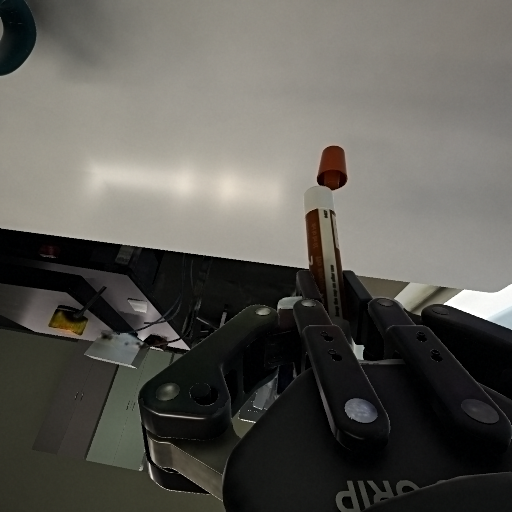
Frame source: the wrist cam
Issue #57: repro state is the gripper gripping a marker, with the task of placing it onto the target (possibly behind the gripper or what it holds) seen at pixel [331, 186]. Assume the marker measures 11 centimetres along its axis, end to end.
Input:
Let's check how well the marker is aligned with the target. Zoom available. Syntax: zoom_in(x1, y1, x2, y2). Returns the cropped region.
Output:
zoom_in(260, 140, 360, 240)
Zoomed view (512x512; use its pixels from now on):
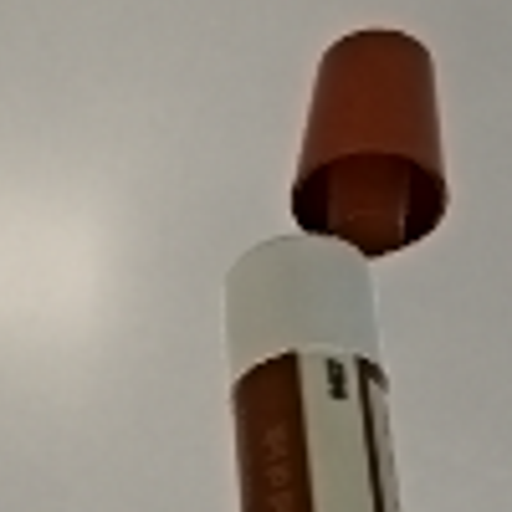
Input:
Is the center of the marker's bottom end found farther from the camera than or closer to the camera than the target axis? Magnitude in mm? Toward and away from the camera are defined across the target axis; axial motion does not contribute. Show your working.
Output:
Leading end at (295,281), target at (366,237)
Gap along the axis ≈ 10.0 mm
Pushed straight on, it lands at (301,217)
Its miss has a component of 18.4 px closer to the camera
Scale that way ≈ 5.76 px/mm
Offset = 18.4 / 5.76 = 3.2 mm
=> 3.2 mm closer
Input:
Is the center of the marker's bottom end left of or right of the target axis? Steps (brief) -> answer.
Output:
Leading end at (295,281), target at (366,237)
Gap along the axis ≈ 10.0 mm
Pushed straight on, it lands at (301,217)
Its miss has a component of 66.5 px left
Scale that way ≈ 8.43 px/mm
Offset = 66.5 / 8.43 = 7.9 mm
=> Left
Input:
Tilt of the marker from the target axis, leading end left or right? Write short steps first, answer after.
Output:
Leading end at (295,281)
30 mm back along its center line: (317,494)
If it were straight, that would be at (278,492)
The difference has a component of 38.9 px right
At about 9.36 px/mm, that's 38.9 / 9.36 = 4.2 mm
Its rear end leans asin(4.2 / 30) = 8° that way, so its leading end points left
=> Left
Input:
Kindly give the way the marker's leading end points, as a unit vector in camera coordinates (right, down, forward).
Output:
[0.02, -0.87, 0.50]
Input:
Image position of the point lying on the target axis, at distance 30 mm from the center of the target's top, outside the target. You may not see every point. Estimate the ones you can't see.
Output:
(355,438)
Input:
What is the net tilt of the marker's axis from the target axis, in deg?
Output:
8
